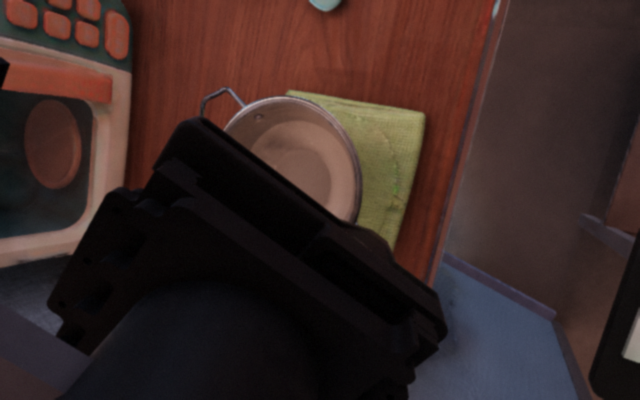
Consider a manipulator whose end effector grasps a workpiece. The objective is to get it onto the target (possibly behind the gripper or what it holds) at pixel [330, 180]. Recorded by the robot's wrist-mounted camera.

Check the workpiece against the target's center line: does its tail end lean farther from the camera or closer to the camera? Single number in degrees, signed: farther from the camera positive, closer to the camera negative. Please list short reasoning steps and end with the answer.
Leading end at (302, 182)
10 mm back along its center line: (294, 183)
If it were straight, that would be at (294, 183)
The difference has a component of 0.2 px closer to the camera
At about 1.44 px/mm, that's 0.2 / 1.44 = 0.1 mm
Its tail end leans asin(0.1 / 10) = 1° that way, so its leading end points farther from the camera
Final answer: -1

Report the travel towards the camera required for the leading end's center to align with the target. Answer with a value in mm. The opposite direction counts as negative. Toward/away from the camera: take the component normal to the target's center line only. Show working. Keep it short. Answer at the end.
Leading end at (302, 182), target at (330, 180)
Gap along the axis ≈ 30.0 mm
Pushed straight on, it lands at (322, 180)
Its miss has a component of 8.8 px farther from the camera
Scale that way ≈ 1.3 px/mm
Offset = 8.8 / 1.3 = 6.8 mm
Final answer: +6.8

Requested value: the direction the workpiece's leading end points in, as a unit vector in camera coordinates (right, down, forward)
[0.42, -0.09, 0.90]
